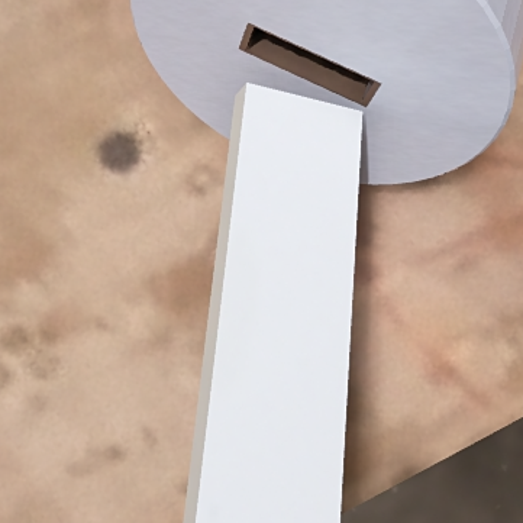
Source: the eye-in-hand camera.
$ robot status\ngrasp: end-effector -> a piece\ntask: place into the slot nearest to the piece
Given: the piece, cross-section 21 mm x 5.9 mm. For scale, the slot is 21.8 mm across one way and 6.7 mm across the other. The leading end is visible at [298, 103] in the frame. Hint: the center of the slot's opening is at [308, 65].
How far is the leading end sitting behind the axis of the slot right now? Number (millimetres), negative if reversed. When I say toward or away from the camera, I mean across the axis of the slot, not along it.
+4.5
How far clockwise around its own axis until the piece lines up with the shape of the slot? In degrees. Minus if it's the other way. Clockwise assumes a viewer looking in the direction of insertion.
-10
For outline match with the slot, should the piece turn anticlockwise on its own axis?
Yes
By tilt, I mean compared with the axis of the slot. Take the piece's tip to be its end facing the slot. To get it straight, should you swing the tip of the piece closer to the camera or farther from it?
farther
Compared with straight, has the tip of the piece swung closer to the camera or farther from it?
closer
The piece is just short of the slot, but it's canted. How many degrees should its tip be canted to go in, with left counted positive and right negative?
-17°
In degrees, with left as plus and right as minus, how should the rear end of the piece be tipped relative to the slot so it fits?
+17°
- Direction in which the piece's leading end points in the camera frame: [0.11, -0.92, 0.37]
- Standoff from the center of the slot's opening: 4.7 mm
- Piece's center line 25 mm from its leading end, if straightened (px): [246, 224]
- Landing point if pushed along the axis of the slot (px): [307, 83]
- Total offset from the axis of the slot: 4.7 mm
